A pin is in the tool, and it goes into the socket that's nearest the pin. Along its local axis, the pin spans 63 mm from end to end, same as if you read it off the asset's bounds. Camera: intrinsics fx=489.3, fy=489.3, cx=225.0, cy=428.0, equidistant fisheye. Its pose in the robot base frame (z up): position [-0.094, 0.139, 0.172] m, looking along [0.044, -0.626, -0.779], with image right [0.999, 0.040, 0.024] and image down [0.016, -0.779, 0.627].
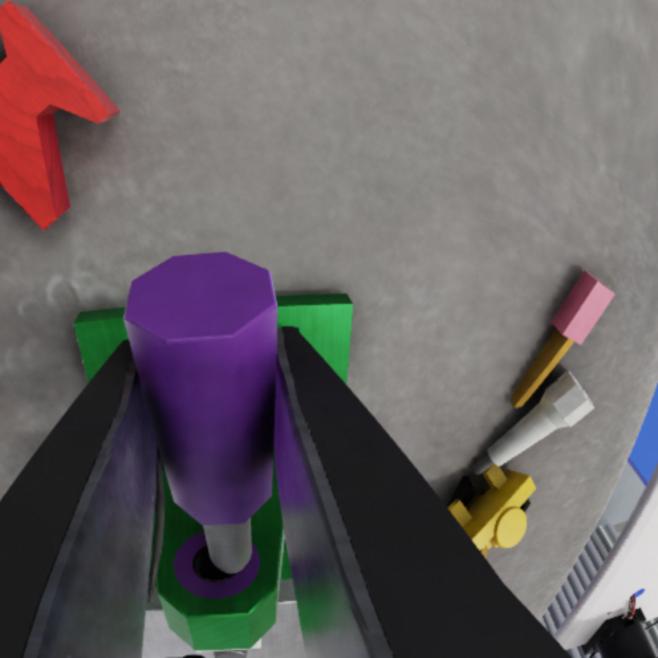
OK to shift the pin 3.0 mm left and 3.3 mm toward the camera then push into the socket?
Not yet. That move goes the wrong way. Swing the pin's rear end 14° away from the camera, pivoting on its leading end. Move the pin 3.0 mm left and 3.3 mm away from the camera. Then push it straight in.

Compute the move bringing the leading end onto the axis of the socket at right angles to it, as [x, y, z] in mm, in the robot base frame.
[-3.3, -0.4, -3.0]

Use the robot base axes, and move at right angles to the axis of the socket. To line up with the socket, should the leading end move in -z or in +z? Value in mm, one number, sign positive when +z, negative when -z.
-3.0

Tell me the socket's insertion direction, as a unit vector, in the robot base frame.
[0.12, -0.99, 0.01]

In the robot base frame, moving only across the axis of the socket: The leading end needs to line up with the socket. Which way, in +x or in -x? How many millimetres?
-x, 3.3 mm

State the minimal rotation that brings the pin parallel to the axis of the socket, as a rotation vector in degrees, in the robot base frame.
[-13, -2, 1]

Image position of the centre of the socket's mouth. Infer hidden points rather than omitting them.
(216, 562)

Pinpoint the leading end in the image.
(231, 560)

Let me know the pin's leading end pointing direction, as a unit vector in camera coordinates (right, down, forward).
[0.06, 0.62, 0.78]

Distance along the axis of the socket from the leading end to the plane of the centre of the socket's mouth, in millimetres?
4.7 mm

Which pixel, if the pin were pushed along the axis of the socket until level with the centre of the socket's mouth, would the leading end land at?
(233, 573)
